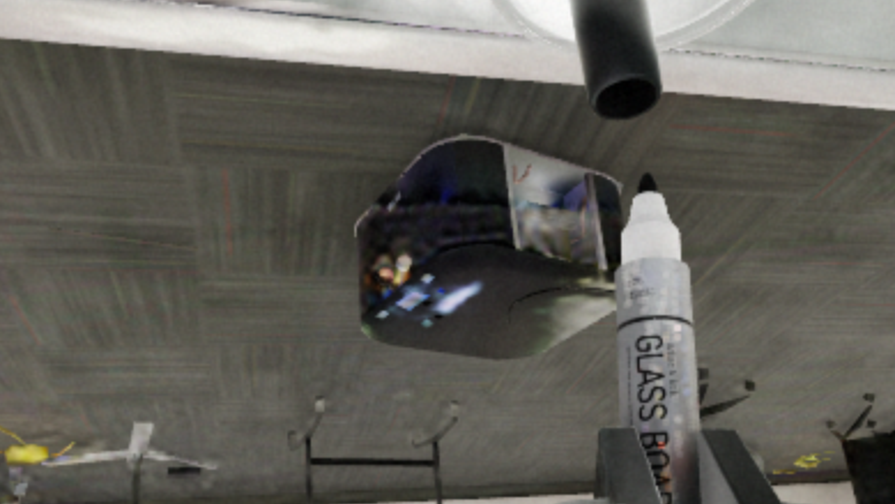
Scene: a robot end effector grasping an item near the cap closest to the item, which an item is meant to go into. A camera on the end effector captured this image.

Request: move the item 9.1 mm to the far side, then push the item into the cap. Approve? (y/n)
No. That move goes the wrong way. Swing the item's rear end 6.5° right, pivoting on its leading end. Move the item 9.1 mm to the near side. Then push it straight in.
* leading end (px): [646, 174]
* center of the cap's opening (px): [626, 99]
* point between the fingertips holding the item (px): [662, 473]
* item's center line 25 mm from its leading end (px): [652, 276]
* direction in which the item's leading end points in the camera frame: [0.01, -0.94, 0.34]
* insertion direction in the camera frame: [-0.10, -0.93, 0.36]
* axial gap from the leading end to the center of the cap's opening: 14.1 mm
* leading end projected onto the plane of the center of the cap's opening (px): [636, 121]
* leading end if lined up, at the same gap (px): [636, 153]
